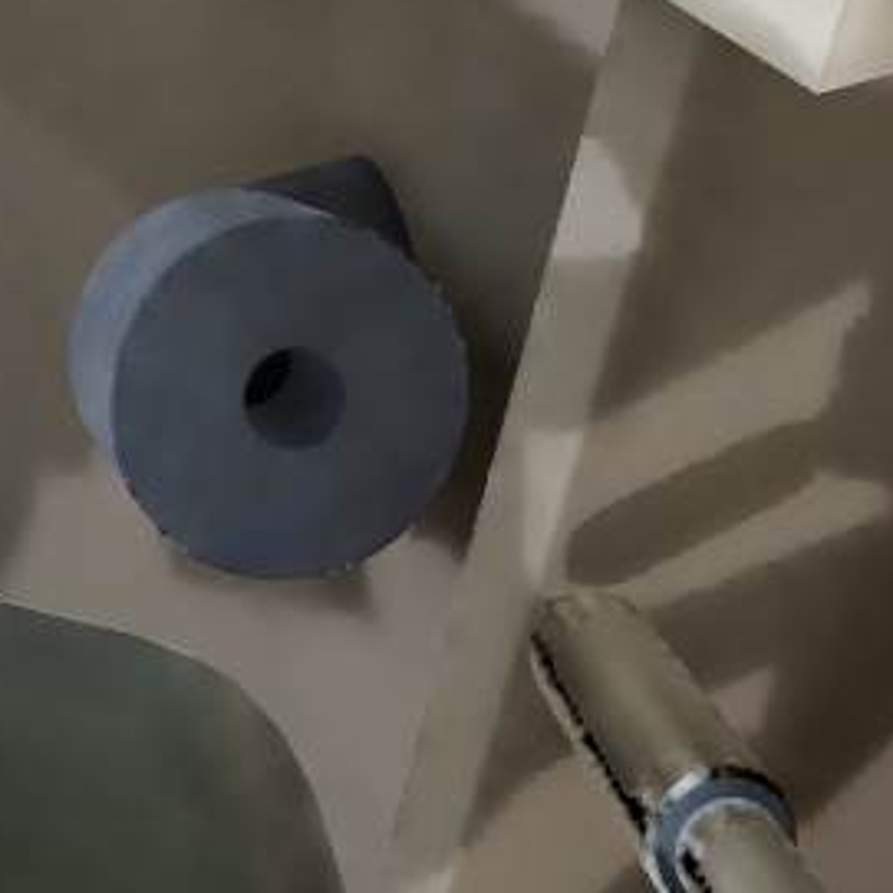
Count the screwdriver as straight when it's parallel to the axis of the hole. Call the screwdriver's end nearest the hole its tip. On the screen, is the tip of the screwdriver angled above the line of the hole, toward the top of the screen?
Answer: Yes

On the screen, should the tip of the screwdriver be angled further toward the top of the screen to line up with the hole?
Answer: No

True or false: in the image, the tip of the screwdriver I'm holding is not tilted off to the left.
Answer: True

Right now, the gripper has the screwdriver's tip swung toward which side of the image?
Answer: Right
